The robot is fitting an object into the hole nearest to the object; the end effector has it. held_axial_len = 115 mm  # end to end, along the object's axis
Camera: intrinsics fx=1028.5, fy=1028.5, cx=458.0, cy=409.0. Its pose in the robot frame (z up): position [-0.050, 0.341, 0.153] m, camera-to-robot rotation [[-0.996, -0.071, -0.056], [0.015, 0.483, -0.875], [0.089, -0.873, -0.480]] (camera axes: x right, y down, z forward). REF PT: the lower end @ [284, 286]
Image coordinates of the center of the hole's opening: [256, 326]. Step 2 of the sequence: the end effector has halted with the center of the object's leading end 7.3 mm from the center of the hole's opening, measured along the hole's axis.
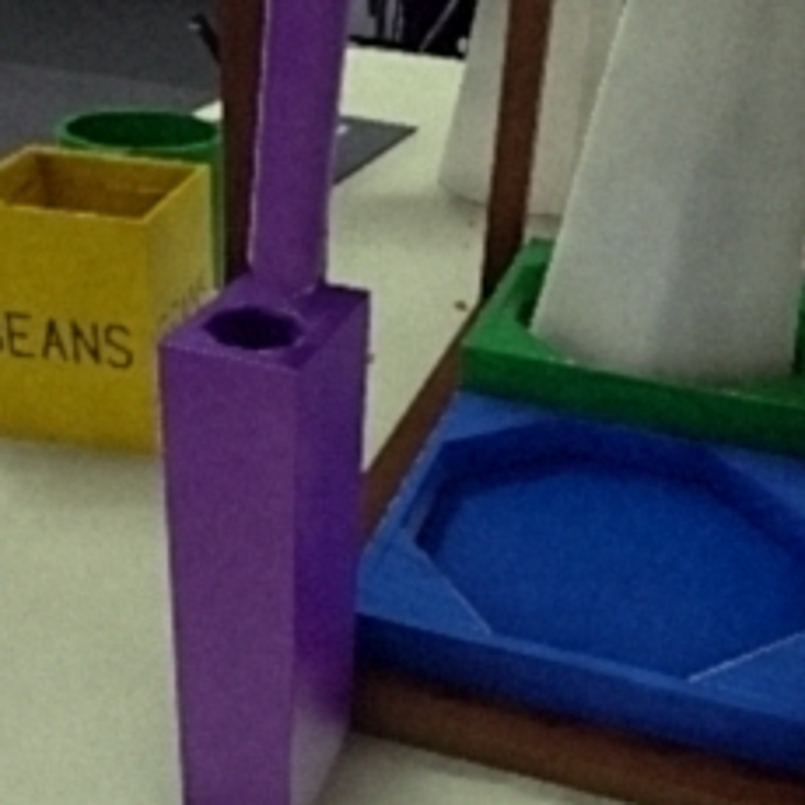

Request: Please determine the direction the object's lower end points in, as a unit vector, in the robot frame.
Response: [0.08, -0.05, -1.00]
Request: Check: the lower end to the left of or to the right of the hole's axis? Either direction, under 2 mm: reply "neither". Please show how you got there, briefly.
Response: Lower end at [284, 286], hole at [256, 326]
Gap along the axis ≈ 7.3 mm
Pushed straight in, it lands at [283, 336]
Its miss has a component of 26.8 px to the right
Scale that way ≈ 7.48 px/mm
Offset = 26.8 / 7.48 = 3.6 mm
Answer: right
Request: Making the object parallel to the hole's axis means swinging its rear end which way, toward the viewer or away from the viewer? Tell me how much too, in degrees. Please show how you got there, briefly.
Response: If it were straight, the object would be seen about 68° from end-on
It's seen about 64° from end-on
Its rear end leans 68 - 64 = 4° toward the viewer, so its lower end points away from the viewer
Answer: away, 4 degrees
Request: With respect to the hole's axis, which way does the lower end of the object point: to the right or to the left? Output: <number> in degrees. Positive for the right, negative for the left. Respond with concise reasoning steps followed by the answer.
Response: Lower end at [284, 286]
30 mm back along its center line: [304, 54]
If it were straight, that would be at [286, 49]
The difference has a component of 18.4 px to the right
At about 8.66 px/mm, that's 18.4 / 8.66 = 2.1 mm
Its rear end leans asin(2.1 / 30) = 4° that way, so its lower end points to the left
Answer: -4
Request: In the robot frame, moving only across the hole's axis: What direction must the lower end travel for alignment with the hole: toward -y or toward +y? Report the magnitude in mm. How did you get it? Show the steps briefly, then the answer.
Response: Move to the right ≈ -3.6 mm, along [-0.99, -0.14, 0.00]
Move away from the viewer ≈ 2.9 mm, along [0.14, -0.99, 0.00]
y: -3.6 × -0.14 + 2.9 × -0.99 = -2.4 mm
Answer: -y, 2.4 mm
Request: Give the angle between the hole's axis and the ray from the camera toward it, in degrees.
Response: 65 degrees
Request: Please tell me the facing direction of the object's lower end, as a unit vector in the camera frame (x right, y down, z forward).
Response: [-0.17, 0.84, 0.52]
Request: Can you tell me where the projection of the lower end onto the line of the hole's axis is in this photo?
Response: [256, 277]
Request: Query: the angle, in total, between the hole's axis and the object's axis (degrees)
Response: 5 degrees
